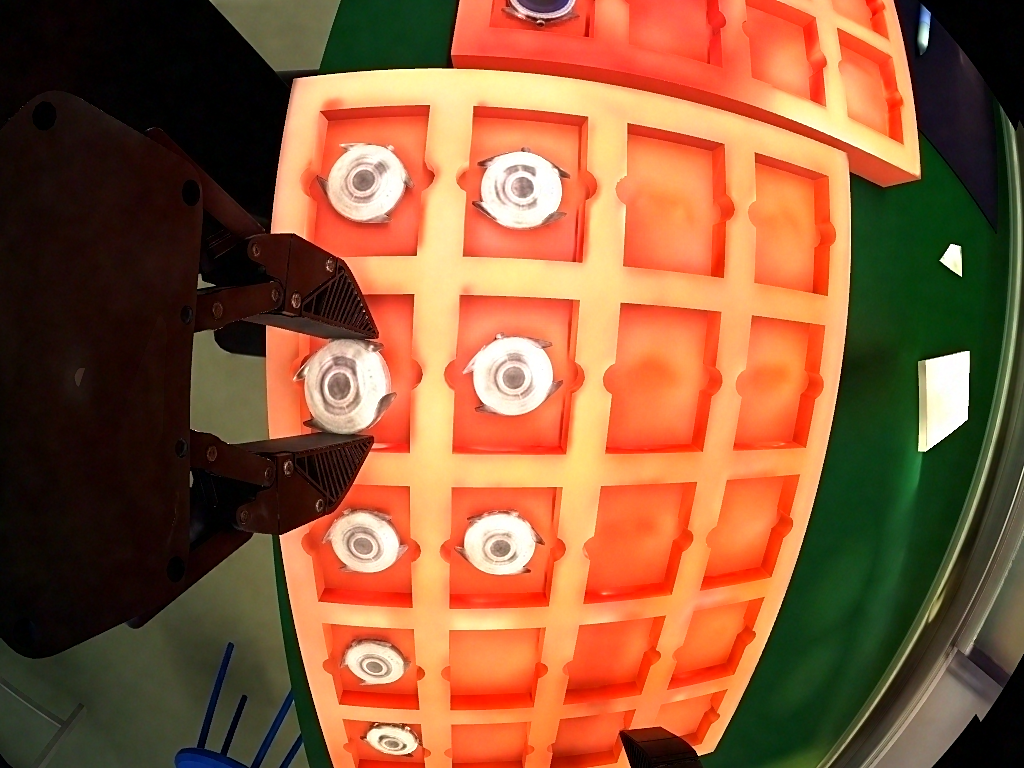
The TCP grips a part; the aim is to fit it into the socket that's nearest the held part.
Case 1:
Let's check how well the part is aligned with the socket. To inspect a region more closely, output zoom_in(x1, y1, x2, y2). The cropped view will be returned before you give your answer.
zoom_in(250, 230, 510, 490)
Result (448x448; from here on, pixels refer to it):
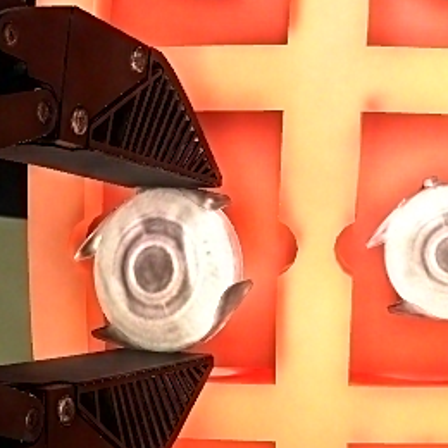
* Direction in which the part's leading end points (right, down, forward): [0.17, 0.03, 0.99]

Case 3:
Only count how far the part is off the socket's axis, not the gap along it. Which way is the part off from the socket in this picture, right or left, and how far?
Right, 6.0 mm

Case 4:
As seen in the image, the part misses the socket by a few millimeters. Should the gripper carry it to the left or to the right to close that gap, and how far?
To the left, 6.0 mm

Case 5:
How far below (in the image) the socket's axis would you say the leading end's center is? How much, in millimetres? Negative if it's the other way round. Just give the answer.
0.6

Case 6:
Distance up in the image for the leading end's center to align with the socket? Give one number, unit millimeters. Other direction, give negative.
0.6

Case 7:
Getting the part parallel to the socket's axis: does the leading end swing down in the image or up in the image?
Up

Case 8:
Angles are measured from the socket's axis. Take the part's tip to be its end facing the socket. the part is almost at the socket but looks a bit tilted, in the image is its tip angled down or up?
its tip is angled down.
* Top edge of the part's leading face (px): [177, 189]
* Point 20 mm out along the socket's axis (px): [159, 262]
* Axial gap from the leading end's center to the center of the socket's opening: 27.9 mm
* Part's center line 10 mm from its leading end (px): [154, 269]

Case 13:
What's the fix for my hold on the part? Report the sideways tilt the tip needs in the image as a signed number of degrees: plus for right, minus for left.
-14°

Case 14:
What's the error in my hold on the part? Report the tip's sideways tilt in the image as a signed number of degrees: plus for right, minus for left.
14°
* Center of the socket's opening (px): [178, 250]
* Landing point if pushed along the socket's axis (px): [198, 252]
